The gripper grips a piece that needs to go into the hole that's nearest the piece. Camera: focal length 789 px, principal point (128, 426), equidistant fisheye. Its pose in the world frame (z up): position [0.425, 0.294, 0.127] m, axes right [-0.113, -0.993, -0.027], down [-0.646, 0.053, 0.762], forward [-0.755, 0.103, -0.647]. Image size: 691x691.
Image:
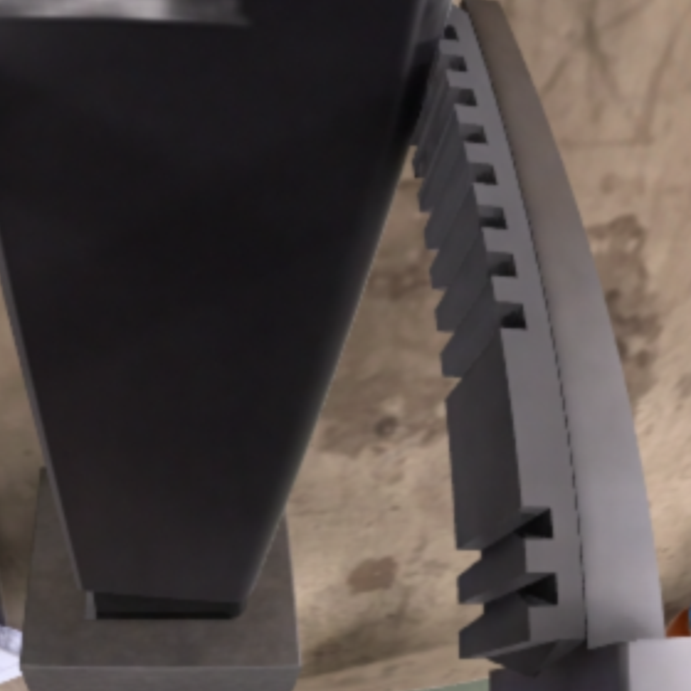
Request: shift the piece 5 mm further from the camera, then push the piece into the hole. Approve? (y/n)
No. Swing the piece's rear end 11 degrees further from the camera, pivoting on its leading end. Roll it 4 degrees anticlockwise, as seen from its rear end. Then make that move, and guide it straight in.
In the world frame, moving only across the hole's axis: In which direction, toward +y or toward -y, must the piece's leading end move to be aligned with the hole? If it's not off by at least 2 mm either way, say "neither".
neither
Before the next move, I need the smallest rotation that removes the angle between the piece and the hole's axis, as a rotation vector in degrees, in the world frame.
[1, 11, 1]
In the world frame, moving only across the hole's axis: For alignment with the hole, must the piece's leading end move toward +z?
no
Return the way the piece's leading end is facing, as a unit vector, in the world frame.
[-0.98, 0.09, -0.19]
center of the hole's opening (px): (166, 591)
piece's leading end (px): (168, 566)
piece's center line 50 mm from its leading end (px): (174, 477)
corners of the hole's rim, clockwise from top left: (88, 564), (245, 563), (248, 618), (84, 619)
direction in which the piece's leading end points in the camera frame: [0.02, 0.49, 0.87]
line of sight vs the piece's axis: 19 degrees
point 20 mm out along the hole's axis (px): (166, 553)
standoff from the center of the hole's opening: 22 mm
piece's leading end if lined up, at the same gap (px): (166, 549)
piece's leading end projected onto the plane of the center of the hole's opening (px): (167, 607)
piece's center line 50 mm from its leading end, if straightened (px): (168, 435)
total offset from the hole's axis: 5 mm
